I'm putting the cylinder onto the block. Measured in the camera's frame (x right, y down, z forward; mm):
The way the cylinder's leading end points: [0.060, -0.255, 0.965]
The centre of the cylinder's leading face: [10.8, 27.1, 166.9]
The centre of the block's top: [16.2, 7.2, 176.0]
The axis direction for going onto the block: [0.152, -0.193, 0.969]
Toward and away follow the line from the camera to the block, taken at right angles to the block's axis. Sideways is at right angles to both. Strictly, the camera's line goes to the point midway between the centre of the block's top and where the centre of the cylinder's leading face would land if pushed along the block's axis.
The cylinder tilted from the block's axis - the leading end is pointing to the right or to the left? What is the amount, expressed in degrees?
left, 6 degrees
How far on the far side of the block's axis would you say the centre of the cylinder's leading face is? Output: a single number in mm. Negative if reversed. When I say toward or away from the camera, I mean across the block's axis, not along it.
18.1
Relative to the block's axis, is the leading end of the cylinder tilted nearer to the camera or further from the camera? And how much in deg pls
nearer, 2 degrees
